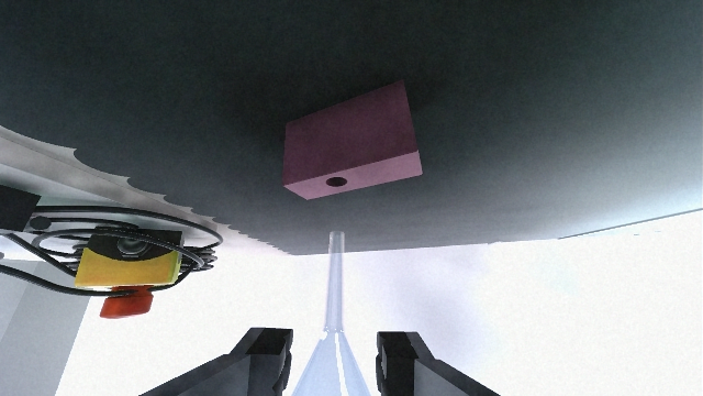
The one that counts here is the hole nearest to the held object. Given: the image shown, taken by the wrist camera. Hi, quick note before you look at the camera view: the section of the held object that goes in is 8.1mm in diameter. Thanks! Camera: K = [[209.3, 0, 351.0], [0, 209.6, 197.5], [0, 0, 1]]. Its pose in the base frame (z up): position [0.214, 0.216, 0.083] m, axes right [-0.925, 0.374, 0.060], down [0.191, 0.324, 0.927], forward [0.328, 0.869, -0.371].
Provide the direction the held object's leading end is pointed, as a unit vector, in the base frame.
[0.01, 0.18, -0.98]
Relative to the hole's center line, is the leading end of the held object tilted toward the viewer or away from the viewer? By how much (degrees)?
away, 9.7°
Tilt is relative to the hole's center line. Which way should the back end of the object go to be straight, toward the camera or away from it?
Away from the camera, by 9.7°.
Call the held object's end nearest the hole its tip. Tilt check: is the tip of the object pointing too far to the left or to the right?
right
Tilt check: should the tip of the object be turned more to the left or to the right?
left
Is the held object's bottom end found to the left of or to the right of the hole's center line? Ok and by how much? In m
left, 0.001 m
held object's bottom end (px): (337, 232)
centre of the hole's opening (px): (336, 182)
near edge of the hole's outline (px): (336, 177)
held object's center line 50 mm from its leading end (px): (331, 381)
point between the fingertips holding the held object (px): (334, 347)
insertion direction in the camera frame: [-0.06, -0.93, 0.37]
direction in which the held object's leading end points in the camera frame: [0.00, -0.85, 0.53]
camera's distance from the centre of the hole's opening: 10.0 cm
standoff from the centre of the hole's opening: 0.024 m
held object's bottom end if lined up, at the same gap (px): (338, 232)
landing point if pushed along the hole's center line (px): (335, 183)
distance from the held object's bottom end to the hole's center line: 0.002 m
